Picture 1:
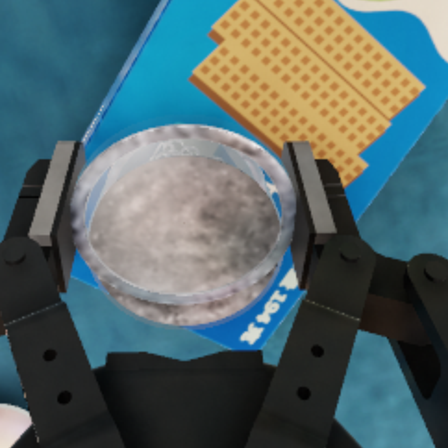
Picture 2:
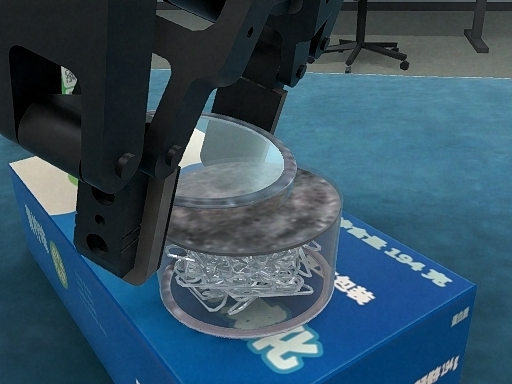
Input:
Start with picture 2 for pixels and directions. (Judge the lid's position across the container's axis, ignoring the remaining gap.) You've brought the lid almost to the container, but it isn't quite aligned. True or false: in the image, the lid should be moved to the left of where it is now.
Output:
False
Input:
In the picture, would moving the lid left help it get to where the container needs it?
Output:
No
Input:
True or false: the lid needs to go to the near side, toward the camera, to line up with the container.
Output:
True
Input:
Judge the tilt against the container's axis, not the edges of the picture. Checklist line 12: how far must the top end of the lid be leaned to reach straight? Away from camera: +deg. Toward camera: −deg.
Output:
4°
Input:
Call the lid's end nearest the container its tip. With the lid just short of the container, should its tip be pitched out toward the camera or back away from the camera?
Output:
Out toward the camera
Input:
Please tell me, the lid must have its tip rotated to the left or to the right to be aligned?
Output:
To the right.
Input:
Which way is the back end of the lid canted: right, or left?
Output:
It's canted right.
